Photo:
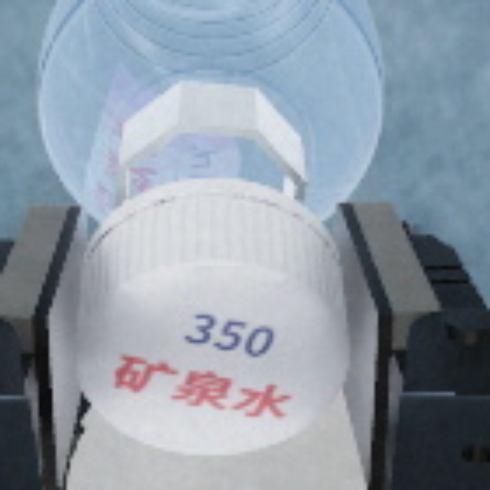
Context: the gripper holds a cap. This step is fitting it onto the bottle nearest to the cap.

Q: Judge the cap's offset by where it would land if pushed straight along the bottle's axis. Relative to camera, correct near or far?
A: Near
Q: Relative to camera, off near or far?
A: Far
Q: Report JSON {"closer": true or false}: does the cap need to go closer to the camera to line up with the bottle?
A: {"closer": true}
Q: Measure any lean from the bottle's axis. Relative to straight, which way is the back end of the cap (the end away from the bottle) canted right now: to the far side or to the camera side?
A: Far side
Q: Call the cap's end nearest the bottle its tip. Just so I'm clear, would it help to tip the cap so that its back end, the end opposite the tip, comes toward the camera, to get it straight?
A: Yes
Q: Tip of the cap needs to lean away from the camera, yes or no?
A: Yes
